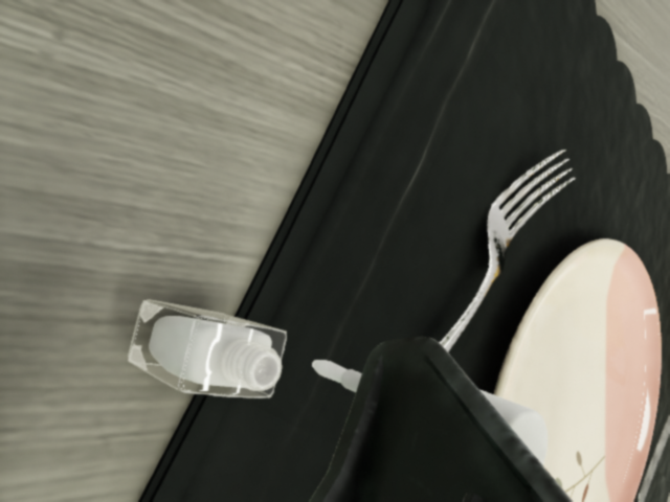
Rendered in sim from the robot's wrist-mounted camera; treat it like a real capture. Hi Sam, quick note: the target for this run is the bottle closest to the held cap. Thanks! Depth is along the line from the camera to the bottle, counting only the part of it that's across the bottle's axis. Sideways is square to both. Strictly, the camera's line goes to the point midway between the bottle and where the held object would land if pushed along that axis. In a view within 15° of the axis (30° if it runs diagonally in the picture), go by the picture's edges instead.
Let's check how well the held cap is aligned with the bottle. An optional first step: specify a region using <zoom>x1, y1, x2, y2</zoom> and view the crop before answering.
<zoom>210, 280, 400, 470</zoom>
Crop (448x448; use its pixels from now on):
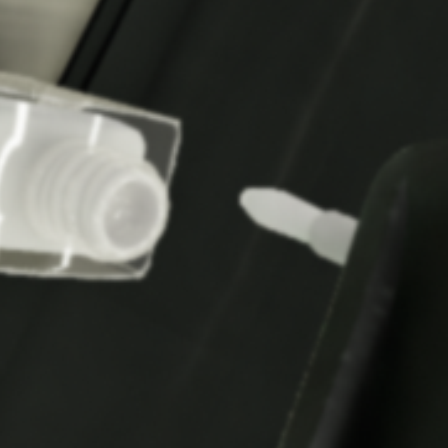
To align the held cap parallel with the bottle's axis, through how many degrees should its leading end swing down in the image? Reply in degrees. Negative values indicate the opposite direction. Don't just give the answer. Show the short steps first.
Leading end at (249, 197)
10 mm back along its center line: (312, 226)
If it were straight, that would be at (318, 222)
The difference has a component of 5.9 px down in the image
At about 10.63 px/mm, that's 5.9 / 10.63 = 0.6 mm
Its back end leans asin(0.6 / 10) = 3° that way, so its leading end points up in the image
=> +3
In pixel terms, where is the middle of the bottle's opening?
(132, 214)
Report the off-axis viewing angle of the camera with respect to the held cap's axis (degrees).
41°
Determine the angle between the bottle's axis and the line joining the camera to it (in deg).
40°
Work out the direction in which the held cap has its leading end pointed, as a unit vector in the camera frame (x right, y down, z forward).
[-0.62, -0.13, 0.77]
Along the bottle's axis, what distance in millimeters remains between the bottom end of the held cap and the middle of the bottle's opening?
15.8 mm
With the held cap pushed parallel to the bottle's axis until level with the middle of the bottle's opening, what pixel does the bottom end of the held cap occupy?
(153, 164)
